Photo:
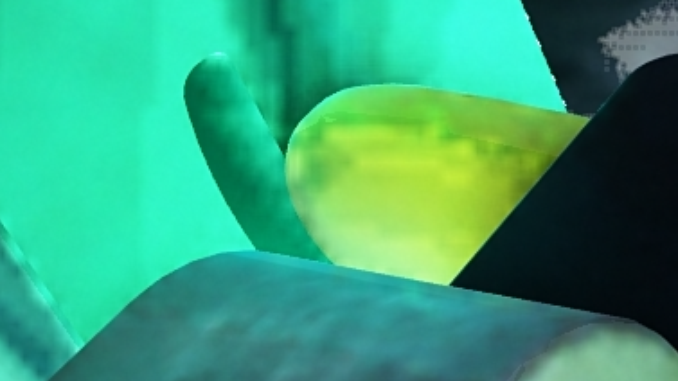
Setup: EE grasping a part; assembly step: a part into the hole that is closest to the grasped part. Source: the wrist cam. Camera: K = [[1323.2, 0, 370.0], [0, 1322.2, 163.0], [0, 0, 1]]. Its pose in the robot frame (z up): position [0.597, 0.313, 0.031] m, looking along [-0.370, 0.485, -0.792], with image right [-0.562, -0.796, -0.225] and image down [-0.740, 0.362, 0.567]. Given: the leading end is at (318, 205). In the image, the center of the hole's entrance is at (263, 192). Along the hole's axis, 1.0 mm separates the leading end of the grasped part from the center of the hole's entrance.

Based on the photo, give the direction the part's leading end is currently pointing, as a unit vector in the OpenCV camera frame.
[-0.62, -0.07, 0.78]
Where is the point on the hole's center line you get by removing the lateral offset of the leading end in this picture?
(270, 194)
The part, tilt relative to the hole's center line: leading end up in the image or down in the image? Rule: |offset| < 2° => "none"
none
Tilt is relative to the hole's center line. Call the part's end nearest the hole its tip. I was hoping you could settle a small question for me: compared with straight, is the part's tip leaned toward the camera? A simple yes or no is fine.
No
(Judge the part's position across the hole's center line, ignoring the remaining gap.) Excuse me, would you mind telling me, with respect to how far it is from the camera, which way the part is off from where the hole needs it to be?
Too far from the camera
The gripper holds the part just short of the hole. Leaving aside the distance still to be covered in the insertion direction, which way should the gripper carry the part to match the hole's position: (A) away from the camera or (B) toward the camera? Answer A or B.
B
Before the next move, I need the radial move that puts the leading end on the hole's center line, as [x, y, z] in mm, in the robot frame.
[3.8, 0.9, 2.7]
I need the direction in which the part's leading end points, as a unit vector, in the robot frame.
[0.11, 0.85, -0.52]
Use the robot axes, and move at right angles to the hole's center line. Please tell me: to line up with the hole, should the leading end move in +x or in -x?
+x
